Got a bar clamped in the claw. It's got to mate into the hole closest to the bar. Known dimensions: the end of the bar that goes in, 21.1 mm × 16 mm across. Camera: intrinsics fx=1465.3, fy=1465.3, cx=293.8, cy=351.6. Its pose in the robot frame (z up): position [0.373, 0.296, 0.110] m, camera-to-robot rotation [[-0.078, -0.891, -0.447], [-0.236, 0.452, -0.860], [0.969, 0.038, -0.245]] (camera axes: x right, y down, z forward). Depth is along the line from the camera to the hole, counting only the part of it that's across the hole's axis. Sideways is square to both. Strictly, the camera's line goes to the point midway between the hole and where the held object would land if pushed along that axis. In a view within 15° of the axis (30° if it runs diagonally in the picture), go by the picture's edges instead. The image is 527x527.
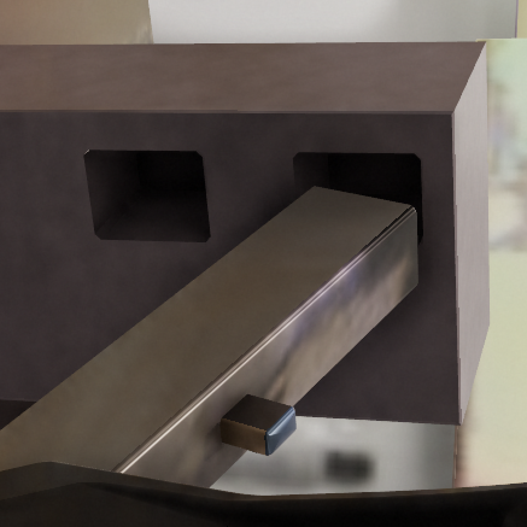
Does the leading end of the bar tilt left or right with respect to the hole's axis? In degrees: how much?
13 degrees right

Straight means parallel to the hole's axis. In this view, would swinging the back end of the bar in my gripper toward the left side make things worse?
Yes

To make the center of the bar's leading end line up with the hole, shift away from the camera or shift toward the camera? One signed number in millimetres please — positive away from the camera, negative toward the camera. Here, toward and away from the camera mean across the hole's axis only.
-3

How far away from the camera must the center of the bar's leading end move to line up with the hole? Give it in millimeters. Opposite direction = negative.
-3

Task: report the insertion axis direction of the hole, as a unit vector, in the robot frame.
[0.00, -1.00, 0.00]

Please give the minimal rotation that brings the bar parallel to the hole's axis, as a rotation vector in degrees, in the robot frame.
[17, 0, -3]

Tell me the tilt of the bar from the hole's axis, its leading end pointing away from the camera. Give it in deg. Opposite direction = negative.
-12

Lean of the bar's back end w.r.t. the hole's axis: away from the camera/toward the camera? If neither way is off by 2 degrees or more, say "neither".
Away

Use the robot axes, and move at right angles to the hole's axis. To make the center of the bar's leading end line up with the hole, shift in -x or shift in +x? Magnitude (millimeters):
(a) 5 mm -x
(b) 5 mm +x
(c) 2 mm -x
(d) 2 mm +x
b

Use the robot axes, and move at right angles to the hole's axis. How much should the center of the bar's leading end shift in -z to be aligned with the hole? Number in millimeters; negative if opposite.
2

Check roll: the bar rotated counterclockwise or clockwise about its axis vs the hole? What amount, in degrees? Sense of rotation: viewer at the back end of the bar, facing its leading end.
2 degrees clockwise
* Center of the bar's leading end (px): (366, 234)
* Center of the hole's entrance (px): (358, 200)
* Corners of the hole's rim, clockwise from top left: (292, 152), (420, 153), (423, 248), (299, 245)
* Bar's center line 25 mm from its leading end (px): (293, 297)
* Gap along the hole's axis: 4 mm
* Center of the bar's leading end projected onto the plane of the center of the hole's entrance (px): (370, 227)
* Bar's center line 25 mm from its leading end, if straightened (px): (336, 294)
